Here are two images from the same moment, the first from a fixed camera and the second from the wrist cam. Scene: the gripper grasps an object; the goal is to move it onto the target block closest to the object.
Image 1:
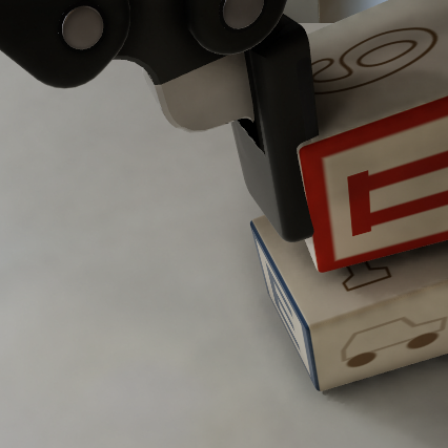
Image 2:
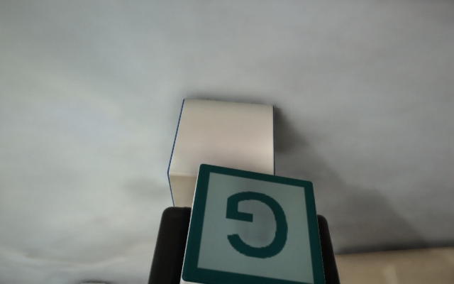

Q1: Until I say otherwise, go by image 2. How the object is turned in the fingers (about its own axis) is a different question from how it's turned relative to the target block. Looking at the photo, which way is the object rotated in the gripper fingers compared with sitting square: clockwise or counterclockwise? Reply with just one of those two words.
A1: clockwise
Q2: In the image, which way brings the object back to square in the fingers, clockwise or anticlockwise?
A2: anticlockwise
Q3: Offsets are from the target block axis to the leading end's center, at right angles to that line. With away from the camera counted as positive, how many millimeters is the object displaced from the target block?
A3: -5.9 mm
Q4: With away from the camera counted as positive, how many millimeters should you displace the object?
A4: 5.9 mm
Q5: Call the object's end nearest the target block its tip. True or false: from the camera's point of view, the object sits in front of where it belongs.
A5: True
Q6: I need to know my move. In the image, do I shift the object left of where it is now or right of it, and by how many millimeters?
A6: Left of it, 7.6 mm
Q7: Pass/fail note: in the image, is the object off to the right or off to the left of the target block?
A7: Off to the right
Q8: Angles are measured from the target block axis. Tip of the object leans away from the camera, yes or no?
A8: Yes
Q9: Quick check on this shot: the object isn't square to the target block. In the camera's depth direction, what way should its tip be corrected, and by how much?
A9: Toward the camera, 5°
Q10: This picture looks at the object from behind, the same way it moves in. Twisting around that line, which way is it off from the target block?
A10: Clockwise.
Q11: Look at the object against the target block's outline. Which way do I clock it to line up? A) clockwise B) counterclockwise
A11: B
